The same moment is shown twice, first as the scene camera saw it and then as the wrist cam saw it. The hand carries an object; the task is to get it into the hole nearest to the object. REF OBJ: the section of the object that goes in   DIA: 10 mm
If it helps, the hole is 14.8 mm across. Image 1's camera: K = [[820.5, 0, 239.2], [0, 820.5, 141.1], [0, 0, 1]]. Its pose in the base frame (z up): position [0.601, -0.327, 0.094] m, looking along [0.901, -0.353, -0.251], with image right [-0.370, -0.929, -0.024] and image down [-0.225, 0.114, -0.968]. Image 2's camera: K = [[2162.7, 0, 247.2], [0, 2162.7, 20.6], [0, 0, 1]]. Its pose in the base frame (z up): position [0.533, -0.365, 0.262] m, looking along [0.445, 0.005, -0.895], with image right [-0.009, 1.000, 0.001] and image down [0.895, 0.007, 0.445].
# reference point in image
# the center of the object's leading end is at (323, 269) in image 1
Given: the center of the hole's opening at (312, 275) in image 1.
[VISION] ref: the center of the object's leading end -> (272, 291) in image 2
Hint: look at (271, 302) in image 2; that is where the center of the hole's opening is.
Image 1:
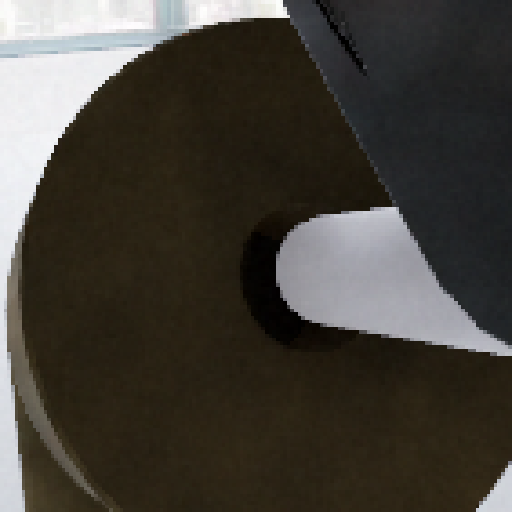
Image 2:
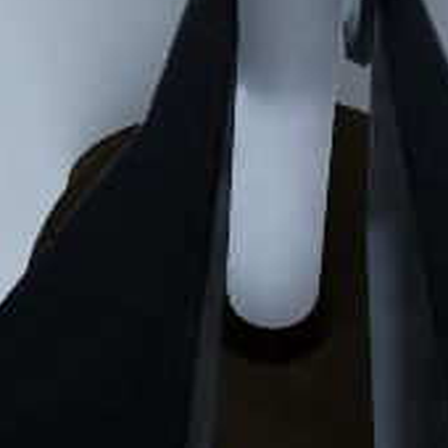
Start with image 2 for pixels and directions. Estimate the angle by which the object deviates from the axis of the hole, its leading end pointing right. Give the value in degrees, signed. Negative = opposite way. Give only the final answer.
-1

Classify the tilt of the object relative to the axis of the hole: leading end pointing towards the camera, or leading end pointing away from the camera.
towards

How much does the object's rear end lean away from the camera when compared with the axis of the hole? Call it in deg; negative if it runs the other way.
8

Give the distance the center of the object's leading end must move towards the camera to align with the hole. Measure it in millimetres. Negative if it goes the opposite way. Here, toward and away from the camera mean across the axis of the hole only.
0

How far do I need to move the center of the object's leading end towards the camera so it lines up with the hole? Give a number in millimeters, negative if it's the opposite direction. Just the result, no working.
0
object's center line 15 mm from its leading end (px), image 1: (403, 271)
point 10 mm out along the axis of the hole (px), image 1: (356, 261)
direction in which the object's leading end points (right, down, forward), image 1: [-0.32, 0.14, 0.94]
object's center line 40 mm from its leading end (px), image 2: (288, 49)
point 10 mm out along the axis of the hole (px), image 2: (272, 260)
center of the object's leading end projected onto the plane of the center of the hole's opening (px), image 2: (272, 304)
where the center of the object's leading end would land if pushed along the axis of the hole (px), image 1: (310, 273)
